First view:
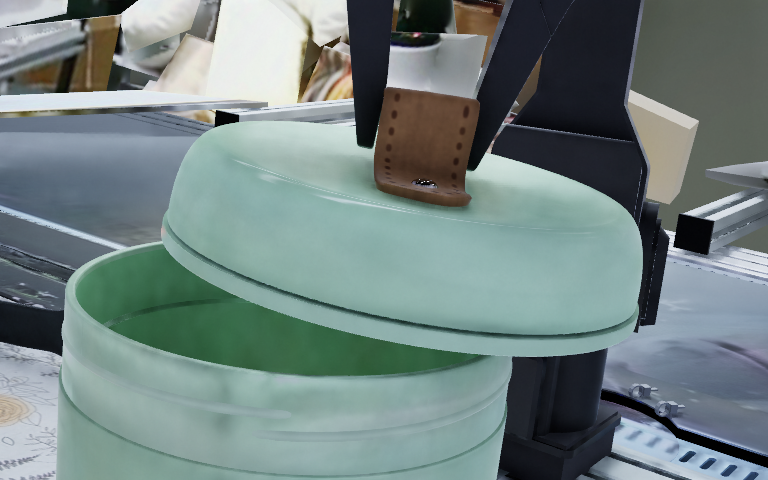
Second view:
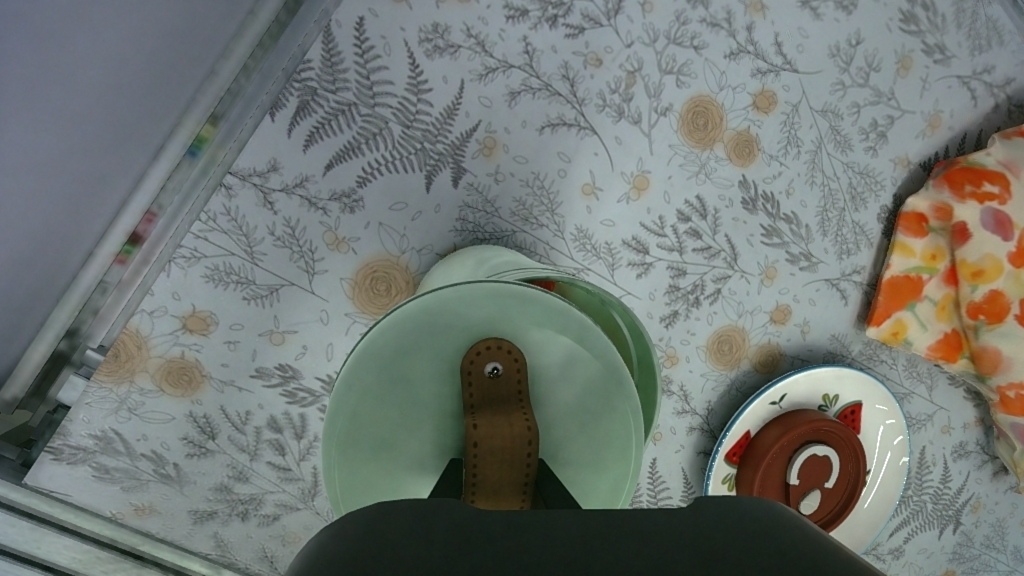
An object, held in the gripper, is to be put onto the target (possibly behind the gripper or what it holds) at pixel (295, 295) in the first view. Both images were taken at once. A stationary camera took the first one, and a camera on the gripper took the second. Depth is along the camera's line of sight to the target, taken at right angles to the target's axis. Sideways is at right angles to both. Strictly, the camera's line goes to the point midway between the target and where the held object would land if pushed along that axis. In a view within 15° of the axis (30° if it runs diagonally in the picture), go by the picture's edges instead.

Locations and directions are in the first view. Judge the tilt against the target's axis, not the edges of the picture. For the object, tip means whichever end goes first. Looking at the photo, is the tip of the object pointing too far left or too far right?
It's pointing too far left.
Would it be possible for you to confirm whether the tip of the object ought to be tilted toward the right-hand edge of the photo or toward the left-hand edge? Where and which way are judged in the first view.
It ought to be tilted toward the right-hand edge.
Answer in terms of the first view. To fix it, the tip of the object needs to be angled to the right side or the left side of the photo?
It needs to be angled to the right side.
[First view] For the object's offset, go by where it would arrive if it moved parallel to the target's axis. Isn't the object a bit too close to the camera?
No
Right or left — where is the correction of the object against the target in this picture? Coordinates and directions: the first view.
Left
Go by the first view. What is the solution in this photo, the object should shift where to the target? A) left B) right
A
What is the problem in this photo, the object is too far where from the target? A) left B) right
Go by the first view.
B
